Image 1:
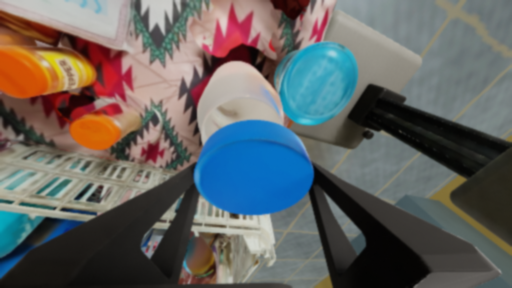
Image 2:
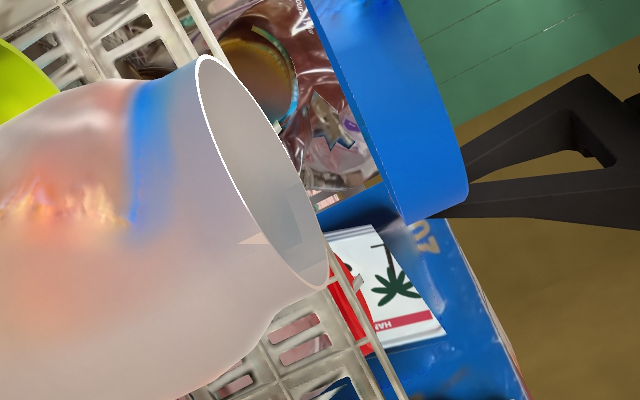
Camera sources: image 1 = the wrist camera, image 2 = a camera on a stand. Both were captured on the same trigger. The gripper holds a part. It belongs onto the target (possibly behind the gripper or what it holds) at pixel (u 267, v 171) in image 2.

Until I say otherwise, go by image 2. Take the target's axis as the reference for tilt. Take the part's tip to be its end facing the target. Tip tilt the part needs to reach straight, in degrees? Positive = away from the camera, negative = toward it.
+7°

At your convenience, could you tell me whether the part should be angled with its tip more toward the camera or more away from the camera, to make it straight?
Away

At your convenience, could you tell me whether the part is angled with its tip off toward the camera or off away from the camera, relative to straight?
Toward

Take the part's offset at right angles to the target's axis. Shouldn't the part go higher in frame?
No

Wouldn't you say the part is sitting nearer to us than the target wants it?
No

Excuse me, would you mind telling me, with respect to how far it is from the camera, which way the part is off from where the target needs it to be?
Too far from the camera

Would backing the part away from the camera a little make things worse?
Yes

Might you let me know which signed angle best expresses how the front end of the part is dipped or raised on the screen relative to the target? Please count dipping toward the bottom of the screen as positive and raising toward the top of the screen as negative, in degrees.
-3°

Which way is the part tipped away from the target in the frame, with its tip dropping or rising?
rising
